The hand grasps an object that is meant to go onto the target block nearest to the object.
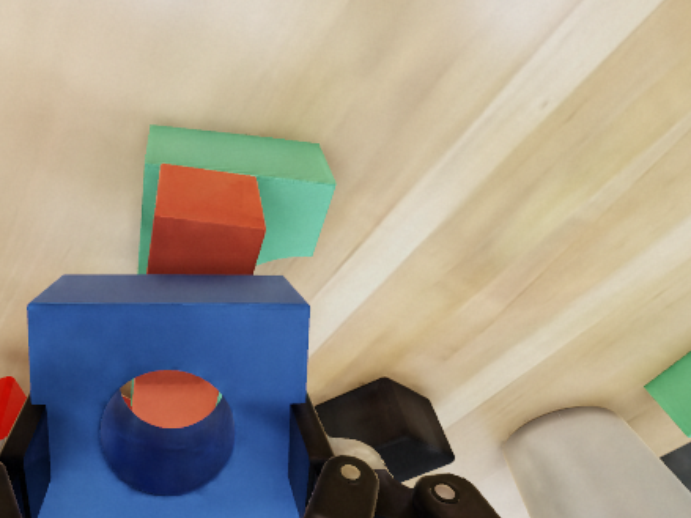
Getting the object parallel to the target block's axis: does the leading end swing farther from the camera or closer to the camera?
Closer
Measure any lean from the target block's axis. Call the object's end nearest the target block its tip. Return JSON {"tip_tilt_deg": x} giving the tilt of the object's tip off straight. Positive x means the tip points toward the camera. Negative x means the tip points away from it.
{"tip_tilt_deg": -27}
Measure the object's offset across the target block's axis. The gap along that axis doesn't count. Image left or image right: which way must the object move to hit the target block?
Image right
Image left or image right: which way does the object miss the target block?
Image left
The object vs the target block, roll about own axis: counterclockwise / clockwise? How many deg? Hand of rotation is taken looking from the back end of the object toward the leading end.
7° counterclockwise
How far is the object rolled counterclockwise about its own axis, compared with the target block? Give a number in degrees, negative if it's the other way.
+7
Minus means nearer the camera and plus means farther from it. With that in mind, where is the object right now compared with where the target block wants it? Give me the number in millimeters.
-22 mm
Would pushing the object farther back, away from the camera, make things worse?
No
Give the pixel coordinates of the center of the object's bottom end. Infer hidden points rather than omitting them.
(173, 379)
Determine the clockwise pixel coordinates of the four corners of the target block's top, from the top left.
(150, 215), (267, 230), (199, 473), (124, 467)
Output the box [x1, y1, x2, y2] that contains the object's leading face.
[61, 273, 284, 477]
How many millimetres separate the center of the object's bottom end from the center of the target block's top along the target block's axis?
20 mm
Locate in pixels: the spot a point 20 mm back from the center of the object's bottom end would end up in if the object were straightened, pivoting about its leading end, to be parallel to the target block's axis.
(171, 429)
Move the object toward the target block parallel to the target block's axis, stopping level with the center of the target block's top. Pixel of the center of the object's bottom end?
(175, 337)
